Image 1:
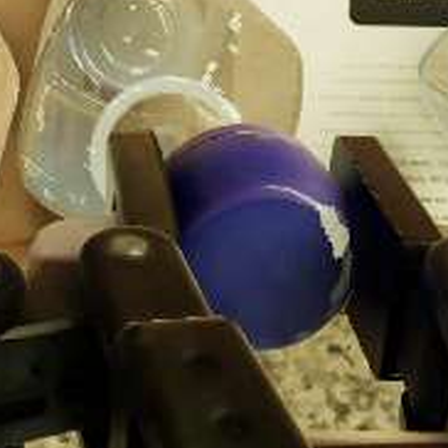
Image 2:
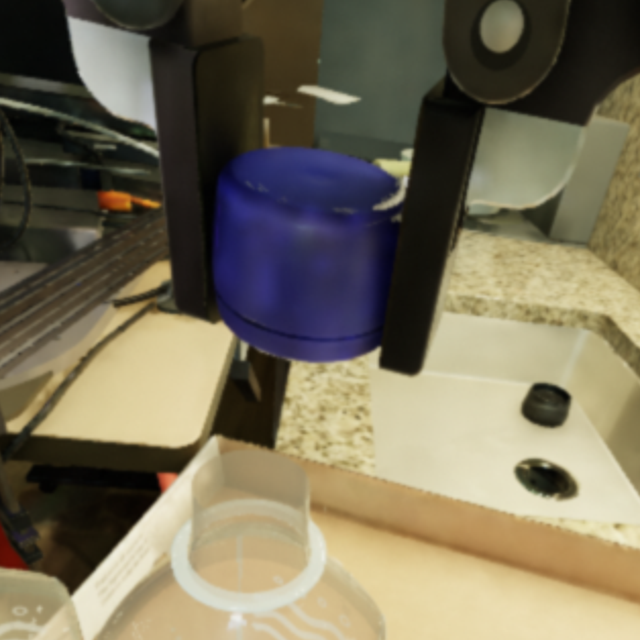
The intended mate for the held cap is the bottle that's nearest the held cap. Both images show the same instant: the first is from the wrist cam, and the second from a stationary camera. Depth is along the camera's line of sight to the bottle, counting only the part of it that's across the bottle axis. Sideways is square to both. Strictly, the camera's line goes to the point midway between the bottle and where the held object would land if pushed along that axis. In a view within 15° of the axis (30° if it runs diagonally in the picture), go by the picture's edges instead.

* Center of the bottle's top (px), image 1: [175, 182]
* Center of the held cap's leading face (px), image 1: [235, 206]
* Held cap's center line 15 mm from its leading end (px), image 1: [254, 252]
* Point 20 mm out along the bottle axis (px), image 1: [185, 216]
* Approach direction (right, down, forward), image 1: [0.02, -0.29, 0.96]
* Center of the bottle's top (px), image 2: [251, 483]
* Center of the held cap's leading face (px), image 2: [307, 313]
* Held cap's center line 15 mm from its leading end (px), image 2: [315, 225]
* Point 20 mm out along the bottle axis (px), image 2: [254, 394]
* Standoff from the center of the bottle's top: 34 mm
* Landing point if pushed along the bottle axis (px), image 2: [294, 472]
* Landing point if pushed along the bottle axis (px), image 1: [211, 148]
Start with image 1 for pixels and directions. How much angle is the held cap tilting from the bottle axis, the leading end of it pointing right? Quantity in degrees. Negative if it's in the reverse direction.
0
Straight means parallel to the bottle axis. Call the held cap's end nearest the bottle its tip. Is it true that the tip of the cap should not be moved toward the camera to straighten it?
Yes
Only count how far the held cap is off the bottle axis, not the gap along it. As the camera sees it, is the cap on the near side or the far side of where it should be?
the near side
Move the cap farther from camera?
Yes
